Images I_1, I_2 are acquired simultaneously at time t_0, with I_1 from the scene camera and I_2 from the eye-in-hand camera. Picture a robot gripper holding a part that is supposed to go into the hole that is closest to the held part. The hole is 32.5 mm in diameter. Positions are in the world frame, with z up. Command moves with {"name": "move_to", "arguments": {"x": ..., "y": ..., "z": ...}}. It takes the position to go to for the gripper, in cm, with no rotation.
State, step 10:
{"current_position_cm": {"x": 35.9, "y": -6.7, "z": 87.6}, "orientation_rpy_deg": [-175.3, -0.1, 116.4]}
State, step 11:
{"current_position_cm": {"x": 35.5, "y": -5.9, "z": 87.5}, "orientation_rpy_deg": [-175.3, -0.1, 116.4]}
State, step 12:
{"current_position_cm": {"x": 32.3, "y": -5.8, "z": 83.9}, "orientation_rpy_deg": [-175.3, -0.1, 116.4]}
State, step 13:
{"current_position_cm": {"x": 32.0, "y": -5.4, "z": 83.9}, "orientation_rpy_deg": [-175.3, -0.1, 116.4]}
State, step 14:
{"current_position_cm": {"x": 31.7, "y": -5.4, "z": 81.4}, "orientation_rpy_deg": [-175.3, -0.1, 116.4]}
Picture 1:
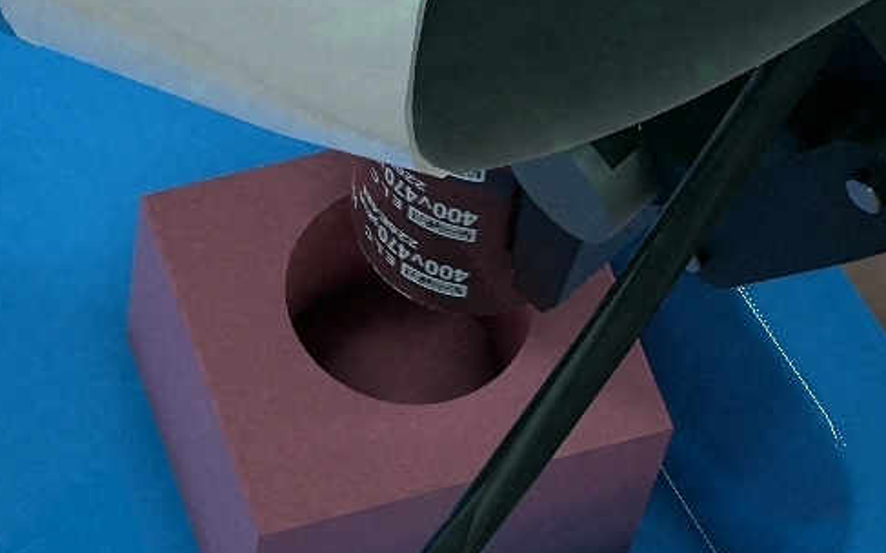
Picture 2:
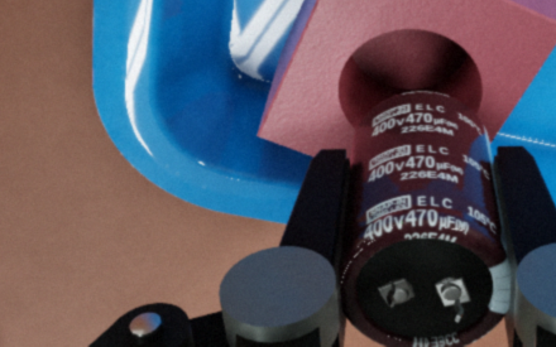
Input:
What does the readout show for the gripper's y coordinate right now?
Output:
-5.4
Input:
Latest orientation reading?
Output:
[-175.3, -0.1, 116.4]
